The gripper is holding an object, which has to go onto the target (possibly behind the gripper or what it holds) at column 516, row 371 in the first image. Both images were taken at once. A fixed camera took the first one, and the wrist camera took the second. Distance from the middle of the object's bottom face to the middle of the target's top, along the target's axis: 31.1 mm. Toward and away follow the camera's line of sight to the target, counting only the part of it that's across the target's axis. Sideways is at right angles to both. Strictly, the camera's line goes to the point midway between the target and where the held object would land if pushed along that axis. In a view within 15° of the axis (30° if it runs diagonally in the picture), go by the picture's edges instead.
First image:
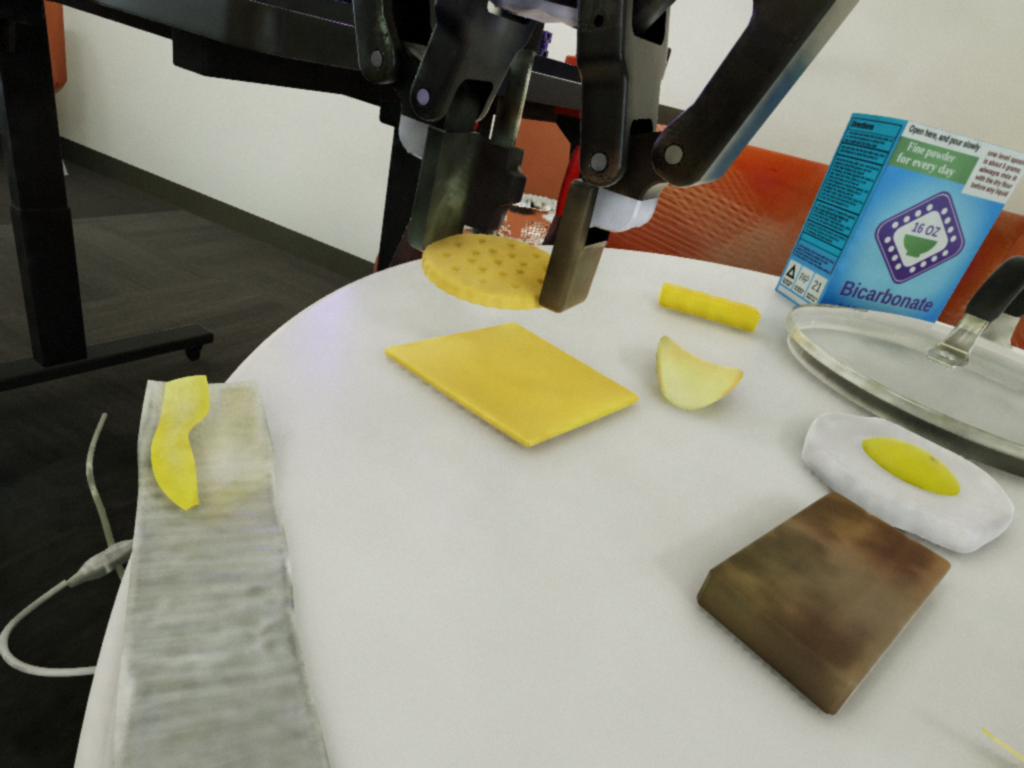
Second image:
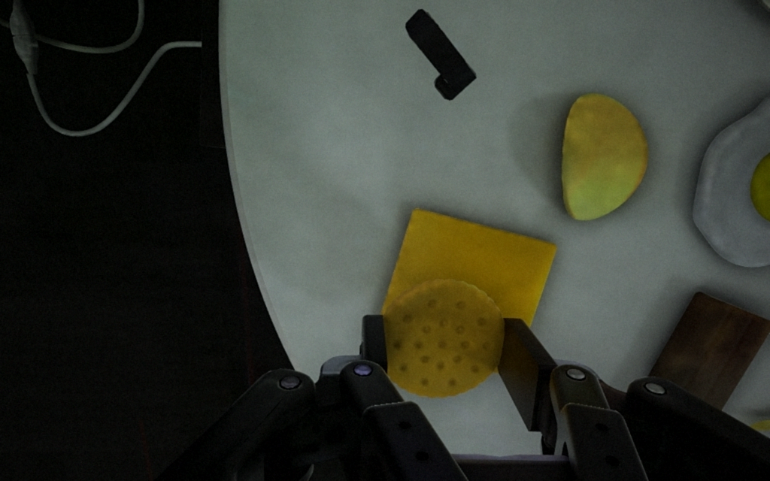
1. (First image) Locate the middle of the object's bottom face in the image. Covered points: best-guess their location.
[495, 274]

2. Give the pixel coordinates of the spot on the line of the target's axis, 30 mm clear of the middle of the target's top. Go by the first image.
[538, 290]

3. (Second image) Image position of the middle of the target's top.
[463, 297]

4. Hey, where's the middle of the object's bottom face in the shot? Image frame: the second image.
[439, 337]

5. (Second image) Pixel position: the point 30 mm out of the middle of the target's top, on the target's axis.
[478, 325]

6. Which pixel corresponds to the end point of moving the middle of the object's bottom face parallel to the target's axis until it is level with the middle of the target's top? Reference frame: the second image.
[430, 307]

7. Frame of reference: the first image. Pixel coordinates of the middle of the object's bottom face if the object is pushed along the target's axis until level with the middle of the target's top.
[476, 359]

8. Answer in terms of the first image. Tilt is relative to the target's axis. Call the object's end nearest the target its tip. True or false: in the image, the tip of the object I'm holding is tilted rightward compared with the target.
True

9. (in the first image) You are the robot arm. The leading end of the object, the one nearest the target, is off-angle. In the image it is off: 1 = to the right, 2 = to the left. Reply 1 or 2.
1

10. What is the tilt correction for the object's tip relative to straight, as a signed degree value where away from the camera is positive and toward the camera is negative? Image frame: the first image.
-7°

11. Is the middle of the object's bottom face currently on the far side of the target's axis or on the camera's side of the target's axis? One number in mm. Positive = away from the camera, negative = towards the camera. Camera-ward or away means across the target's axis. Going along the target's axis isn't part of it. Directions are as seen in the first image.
2

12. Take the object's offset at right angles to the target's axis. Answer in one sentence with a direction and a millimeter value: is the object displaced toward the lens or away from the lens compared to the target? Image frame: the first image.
It is displaced 2 mm away from the lens.

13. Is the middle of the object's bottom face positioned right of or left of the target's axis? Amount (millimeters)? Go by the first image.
Left, 15 mm

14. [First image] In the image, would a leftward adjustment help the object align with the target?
No

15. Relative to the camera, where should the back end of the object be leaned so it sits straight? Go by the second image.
Toward the camera

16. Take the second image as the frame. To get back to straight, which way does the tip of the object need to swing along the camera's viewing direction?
Away from the camera
